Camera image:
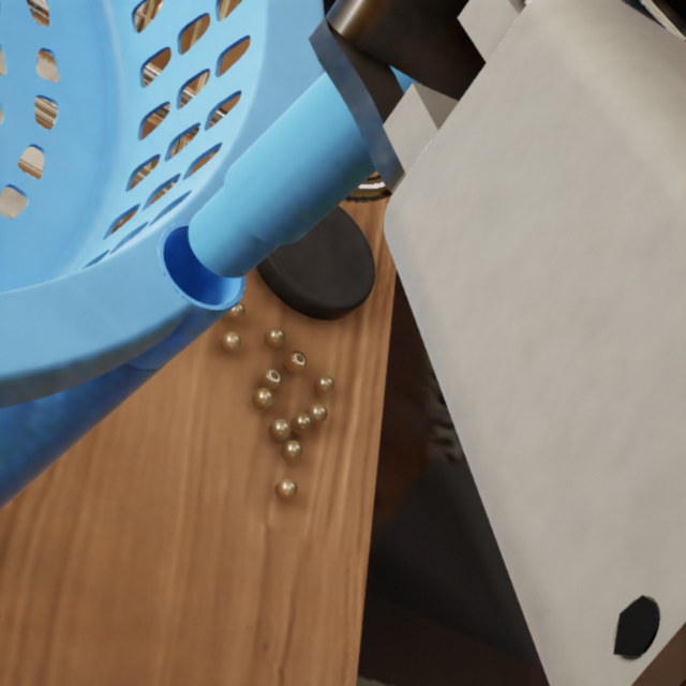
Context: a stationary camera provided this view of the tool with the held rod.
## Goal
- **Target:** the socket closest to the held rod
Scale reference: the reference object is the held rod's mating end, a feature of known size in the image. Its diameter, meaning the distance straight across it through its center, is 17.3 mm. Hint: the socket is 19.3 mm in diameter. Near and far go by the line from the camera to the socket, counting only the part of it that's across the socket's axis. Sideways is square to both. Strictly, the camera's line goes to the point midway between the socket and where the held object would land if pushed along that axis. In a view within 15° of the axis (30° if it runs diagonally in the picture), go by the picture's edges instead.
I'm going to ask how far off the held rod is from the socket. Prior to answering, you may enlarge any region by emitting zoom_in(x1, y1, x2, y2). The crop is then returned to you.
zoom_in(60, 90, 340, 370)
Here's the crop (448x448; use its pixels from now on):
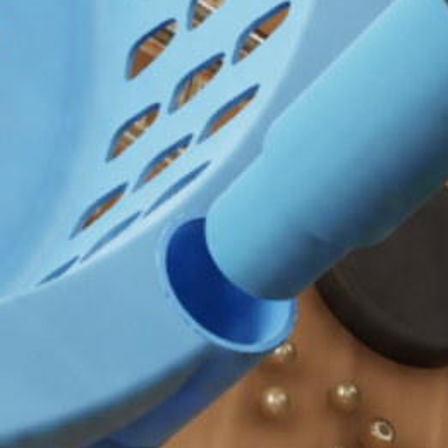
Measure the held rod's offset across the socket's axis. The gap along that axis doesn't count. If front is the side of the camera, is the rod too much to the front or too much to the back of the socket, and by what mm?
Too much to the back, 1.9 mm.
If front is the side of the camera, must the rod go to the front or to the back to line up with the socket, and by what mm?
To the front, 1.9 mm.
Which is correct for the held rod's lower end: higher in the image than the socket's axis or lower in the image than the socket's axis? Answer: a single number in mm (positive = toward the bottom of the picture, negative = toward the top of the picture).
-0.5
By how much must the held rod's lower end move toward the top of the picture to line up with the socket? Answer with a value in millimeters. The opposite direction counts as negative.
-0.5
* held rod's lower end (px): (257, 248)
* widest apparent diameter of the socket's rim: 143 px
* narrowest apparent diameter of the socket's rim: 100 px
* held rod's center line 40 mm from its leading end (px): (422, 92)
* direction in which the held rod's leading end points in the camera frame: [-0.57, 0.46, 0.68]
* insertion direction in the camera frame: [-0.57, 0.46, 0.68]
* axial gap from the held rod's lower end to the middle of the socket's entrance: 6.3 mm
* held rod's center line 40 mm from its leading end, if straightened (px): (422, 93)
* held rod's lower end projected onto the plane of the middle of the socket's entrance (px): (232, 271)
